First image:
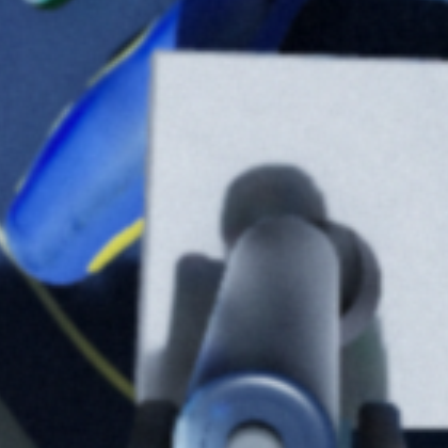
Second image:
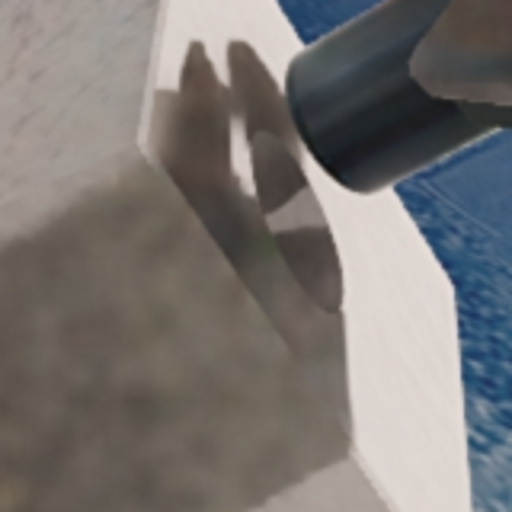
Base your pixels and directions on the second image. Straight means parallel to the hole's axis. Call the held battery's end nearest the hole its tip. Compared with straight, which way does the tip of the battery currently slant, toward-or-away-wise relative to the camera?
Away from the camera
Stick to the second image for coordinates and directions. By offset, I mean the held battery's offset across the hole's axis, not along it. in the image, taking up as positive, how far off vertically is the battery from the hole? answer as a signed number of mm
+6.5 mm
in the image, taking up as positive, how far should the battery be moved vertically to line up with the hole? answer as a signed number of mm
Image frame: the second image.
-6.5 mm
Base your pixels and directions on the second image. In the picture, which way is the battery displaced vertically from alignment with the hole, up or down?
Up
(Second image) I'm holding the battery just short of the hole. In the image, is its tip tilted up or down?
Down
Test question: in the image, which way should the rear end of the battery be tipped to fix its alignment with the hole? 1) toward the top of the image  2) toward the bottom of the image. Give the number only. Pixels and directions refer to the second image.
2
